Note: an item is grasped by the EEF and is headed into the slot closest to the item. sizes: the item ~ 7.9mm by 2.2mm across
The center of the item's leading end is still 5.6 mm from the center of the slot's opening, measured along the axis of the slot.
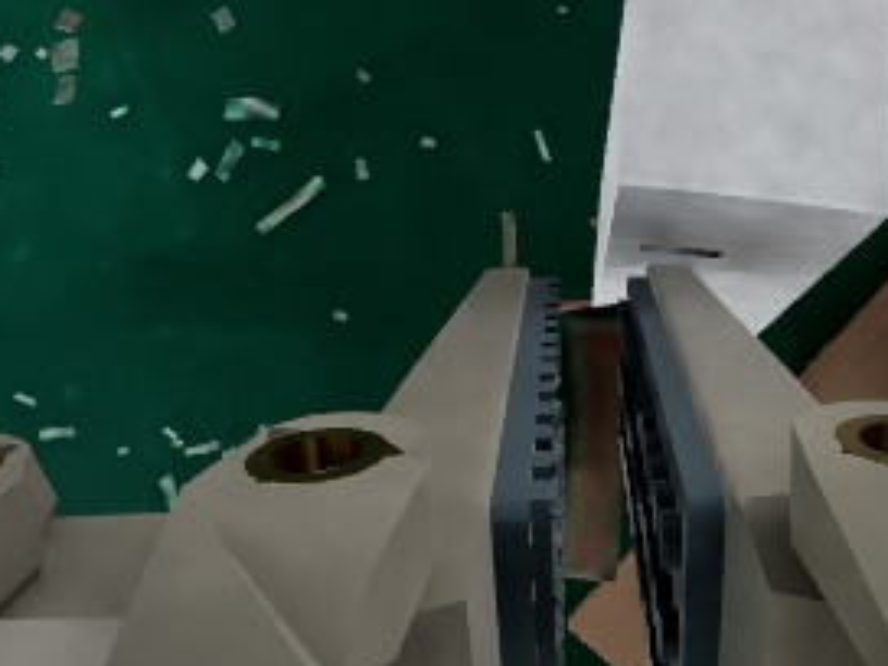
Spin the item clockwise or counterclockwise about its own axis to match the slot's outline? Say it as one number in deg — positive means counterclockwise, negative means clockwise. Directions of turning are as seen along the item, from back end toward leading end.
-16
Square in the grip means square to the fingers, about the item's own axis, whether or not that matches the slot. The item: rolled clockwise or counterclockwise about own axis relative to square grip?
Counterclockwise
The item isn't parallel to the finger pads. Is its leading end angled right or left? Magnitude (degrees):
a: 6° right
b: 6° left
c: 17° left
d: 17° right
a
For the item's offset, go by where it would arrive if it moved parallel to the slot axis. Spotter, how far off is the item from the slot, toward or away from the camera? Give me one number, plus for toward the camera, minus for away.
-2 mm
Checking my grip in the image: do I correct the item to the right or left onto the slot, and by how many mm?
Right, 8 mm
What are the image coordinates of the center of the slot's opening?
(681, 251)
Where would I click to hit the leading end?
(602, 301)
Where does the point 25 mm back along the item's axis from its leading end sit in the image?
(584, 535)
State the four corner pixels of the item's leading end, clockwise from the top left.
(564, 298), (636, 300), (640, 304), (569, 302)
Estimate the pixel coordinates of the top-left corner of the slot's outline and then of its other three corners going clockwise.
(641, 243), (724, 251), (719, 258), (639, 250)
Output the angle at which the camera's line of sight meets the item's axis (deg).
78°
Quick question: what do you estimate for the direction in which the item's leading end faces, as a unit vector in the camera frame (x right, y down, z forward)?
[0.08, -1.00, -0.04]
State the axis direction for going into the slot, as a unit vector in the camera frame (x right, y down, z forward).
[0.07, -1.00, -0.03]
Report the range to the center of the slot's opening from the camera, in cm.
10.7 cm
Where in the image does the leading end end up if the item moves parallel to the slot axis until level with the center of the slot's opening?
(606, 251)
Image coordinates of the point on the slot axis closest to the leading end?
(678, 302)
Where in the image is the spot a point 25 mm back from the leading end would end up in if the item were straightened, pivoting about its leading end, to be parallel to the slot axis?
(585, 535)
